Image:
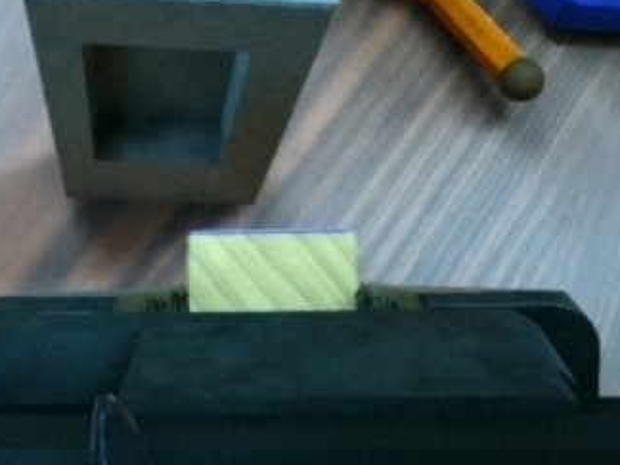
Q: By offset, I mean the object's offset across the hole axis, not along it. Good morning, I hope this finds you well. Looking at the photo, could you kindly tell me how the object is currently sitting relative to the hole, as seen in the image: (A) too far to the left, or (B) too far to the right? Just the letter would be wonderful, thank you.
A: B
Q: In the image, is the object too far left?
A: No
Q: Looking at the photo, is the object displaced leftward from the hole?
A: No
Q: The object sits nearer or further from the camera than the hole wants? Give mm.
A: Further, 7.9 mm.
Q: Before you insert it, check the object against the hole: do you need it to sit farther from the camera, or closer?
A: Closer
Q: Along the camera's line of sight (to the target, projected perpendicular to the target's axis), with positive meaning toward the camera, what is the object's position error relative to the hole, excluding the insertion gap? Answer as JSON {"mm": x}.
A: {"mm": -7.9}
